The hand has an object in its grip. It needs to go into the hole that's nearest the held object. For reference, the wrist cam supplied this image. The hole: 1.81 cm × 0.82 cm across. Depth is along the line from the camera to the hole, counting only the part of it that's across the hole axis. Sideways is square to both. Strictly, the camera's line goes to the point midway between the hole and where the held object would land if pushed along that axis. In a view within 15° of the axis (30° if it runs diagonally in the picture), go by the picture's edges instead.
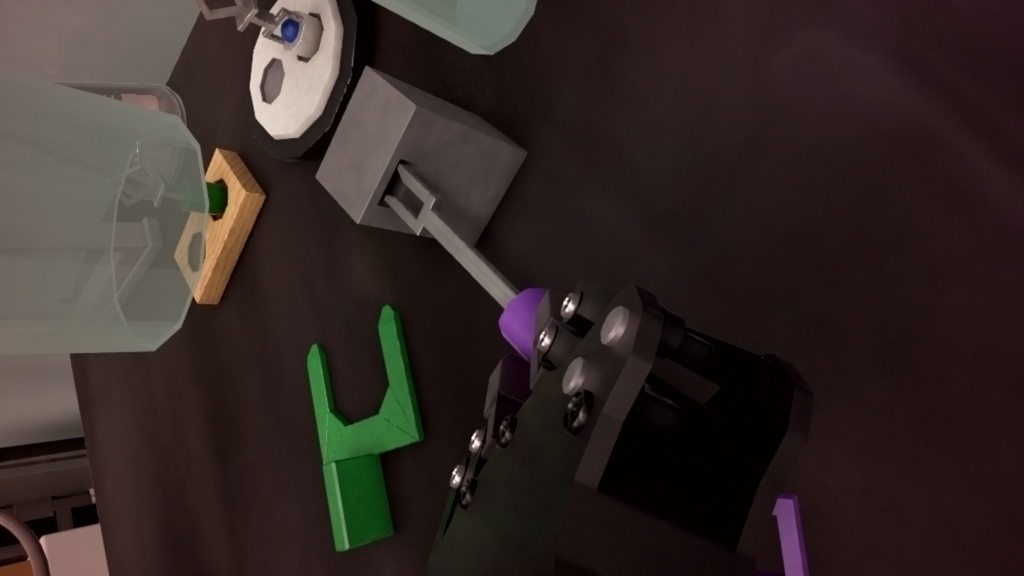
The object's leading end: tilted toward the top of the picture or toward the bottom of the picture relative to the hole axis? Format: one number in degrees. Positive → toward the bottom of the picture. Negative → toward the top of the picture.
-1
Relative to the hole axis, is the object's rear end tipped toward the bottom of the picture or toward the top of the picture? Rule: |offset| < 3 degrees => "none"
none
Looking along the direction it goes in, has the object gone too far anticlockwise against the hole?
Yes
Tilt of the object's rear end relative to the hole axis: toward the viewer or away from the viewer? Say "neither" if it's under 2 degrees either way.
neither
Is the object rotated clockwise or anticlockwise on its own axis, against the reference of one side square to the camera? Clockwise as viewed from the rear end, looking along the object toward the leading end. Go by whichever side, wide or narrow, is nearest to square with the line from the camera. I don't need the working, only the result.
Anticlockwise
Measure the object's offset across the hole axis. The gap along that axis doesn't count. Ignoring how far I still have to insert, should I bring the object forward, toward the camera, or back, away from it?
I should bring it back.
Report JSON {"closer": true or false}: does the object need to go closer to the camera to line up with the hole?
{"closer": false}
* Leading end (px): (396, 182)
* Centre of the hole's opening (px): (397, 184)
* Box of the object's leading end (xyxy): [383, 163, 408, 201]
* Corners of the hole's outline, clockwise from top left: (400, 158), (418, 164), (395, 209), (376, 205)
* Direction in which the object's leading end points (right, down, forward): [-0.61, -0.60, 0.52]
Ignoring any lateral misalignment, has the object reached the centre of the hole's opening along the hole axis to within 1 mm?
Yes
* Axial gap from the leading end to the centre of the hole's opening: 0.0007 m
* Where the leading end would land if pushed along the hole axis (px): (394, 181)
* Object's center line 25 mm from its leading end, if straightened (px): (436, 221)
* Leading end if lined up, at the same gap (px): (398, 185)
